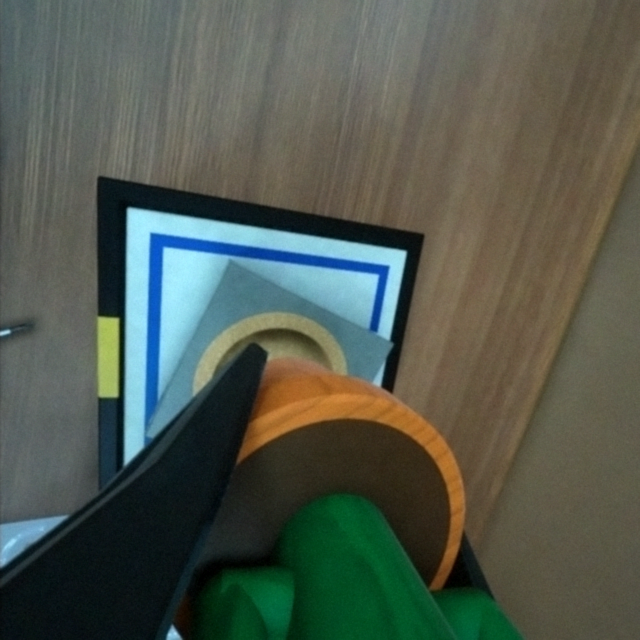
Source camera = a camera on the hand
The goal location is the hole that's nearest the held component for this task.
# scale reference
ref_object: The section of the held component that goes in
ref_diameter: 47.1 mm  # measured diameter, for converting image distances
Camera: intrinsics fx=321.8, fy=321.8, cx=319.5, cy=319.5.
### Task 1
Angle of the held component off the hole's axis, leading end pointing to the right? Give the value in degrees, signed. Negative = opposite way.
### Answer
0
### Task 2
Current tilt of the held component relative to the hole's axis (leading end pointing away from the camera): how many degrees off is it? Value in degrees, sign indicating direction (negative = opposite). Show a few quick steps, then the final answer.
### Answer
If it were straight, the held component would be seen about 33° from end-on
It's seen about 26° from end-on
Its rear end leans 33 - 26 = 7° nearer to the camera, so its leading end points further from the camera
Answer: 7
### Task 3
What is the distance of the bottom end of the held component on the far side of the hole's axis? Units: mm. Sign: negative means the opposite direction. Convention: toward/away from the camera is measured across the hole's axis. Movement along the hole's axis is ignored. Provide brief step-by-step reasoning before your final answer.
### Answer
Leading end at (286, 418), hole at (275, 387)
Gap along the axis ≈ 22.4 mm
Pushed straight in, it lands at (276, 389)
Its miss has a component of 2.7 px further from the camera
Scale that way ≈ 2.17 px/mm
Offset = 2.7 / 2.17 = 1.2 mm
Answer: 1.2
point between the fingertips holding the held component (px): (341, 427)
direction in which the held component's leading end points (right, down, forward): [-0.25, -0.13, 0.96]
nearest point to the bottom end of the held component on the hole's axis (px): (285, 415)
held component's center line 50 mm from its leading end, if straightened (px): (330, 545)
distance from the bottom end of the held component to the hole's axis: 1.2 mm
